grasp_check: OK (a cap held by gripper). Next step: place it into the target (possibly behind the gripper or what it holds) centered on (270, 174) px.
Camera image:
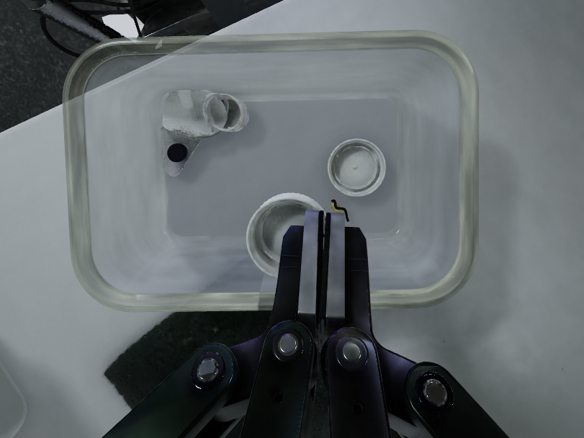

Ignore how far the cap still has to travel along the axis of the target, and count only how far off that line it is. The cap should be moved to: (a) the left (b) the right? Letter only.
a
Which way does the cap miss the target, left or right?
right
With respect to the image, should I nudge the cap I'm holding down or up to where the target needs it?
up
